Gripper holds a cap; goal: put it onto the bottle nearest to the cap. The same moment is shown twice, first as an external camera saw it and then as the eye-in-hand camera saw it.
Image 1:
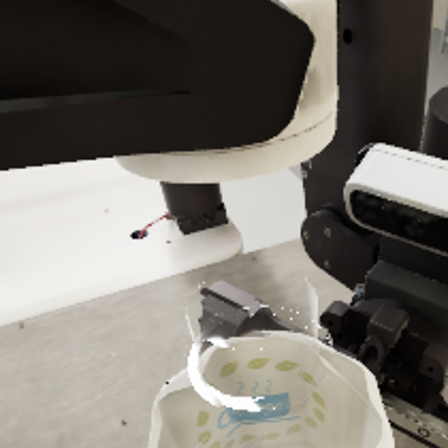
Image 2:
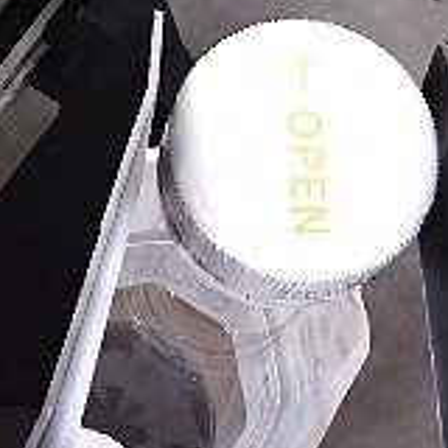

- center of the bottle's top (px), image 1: [252, 302]
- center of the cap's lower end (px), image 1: [225, 135]
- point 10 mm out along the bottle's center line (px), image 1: [245, 257]
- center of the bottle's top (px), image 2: [242, 245]
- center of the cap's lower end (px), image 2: [283, 183]
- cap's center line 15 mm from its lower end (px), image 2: [309, 142]
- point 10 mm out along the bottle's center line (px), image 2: [256, 225]
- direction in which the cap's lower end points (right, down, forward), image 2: [-0.20, 0.39, 0.90]
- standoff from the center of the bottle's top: 29.3 mm
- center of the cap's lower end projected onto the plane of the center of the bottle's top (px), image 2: [237, 249]
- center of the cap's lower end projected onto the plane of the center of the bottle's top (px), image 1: [249, 300]
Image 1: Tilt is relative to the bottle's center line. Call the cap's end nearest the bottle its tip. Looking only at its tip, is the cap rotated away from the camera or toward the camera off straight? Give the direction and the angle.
Toward the camera, 3°
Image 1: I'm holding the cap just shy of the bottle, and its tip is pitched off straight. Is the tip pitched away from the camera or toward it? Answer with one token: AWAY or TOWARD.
TOWARD
